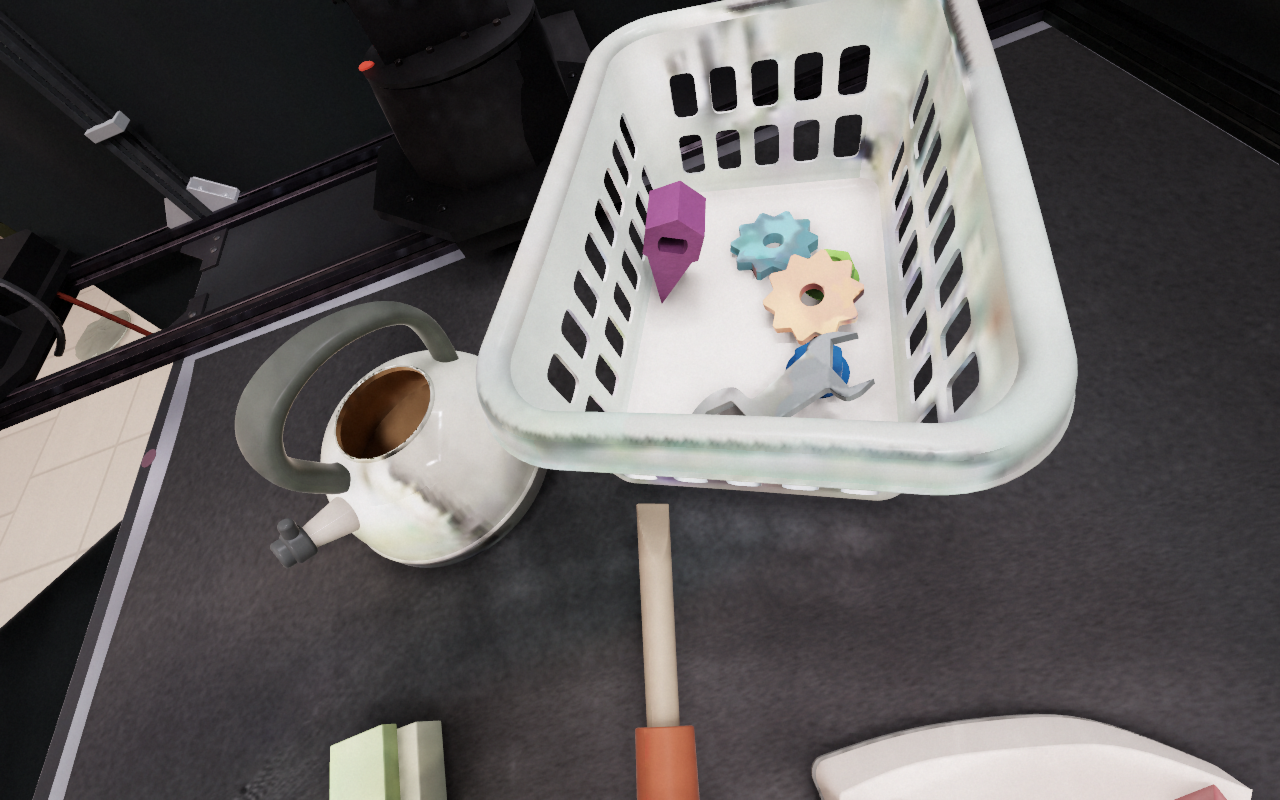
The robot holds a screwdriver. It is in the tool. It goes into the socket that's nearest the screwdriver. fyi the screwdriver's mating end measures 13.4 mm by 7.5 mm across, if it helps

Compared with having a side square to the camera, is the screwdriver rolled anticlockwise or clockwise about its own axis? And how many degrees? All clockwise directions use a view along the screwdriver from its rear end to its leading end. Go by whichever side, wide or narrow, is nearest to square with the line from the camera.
clockwise, 9°
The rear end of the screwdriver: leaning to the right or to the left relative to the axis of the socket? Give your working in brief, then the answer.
Leading end at [652, 504]
50 mm back along its center line: [658, 636]
If it were straight, that would be at [642, 636]
The difference has a component of 16.3 px to the right
At about 2.76 px/mm, that's 16.3 / 2.76 = 5.9 mm
Its rear end leans asin(5.9 / 50) = 7° that way, so its leading end points to the left
=> right
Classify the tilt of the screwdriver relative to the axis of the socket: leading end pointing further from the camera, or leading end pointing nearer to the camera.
further
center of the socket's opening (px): [672, 245]
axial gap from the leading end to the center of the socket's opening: 149.7 mm
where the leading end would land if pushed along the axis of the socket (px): [672, 242]
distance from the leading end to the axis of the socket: 2.0 mm
